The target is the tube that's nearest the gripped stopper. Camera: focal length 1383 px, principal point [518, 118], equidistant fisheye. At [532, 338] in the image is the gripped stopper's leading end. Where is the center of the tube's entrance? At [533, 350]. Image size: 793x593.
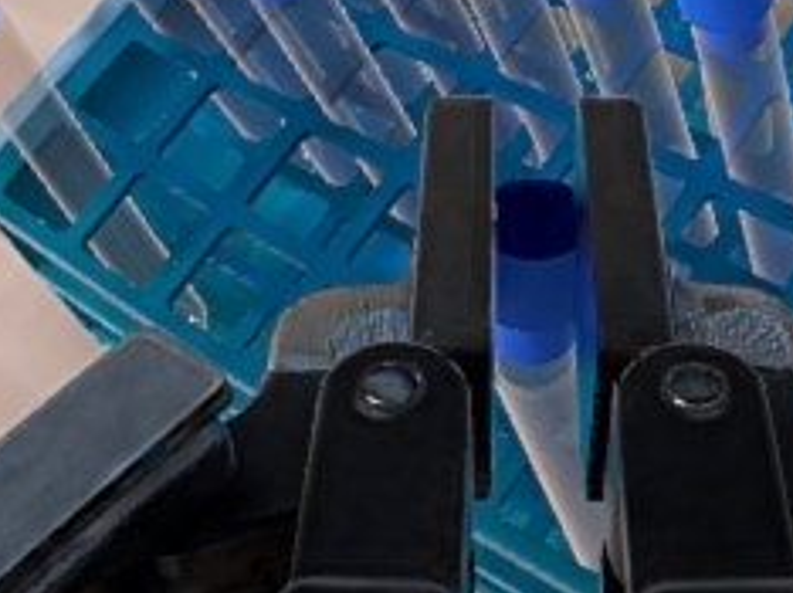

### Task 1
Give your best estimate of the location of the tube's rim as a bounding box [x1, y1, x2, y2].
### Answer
[492, 312, 575, 388]
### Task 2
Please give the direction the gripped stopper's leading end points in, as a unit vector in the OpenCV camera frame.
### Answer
[0.00, 0.79, 0.61]
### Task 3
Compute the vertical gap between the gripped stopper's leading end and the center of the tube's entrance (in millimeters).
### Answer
4 mm
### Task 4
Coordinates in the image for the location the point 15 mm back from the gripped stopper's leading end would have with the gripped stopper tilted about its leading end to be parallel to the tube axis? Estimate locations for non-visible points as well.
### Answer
[509, 278]
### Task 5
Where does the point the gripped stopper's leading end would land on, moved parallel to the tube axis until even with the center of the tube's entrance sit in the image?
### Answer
[538, 352]
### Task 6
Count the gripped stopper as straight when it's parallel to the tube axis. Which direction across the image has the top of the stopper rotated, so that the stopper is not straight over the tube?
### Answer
Right
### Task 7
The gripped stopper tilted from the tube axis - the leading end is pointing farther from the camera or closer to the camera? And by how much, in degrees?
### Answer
Closer, 14°
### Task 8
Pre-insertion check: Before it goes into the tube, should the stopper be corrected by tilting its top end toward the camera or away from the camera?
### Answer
Its top end should be tilted 14° toward the camera.
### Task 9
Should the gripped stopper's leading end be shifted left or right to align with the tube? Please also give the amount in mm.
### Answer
0 mm
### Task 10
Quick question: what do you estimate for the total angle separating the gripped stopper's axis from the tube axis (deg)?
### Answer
20°
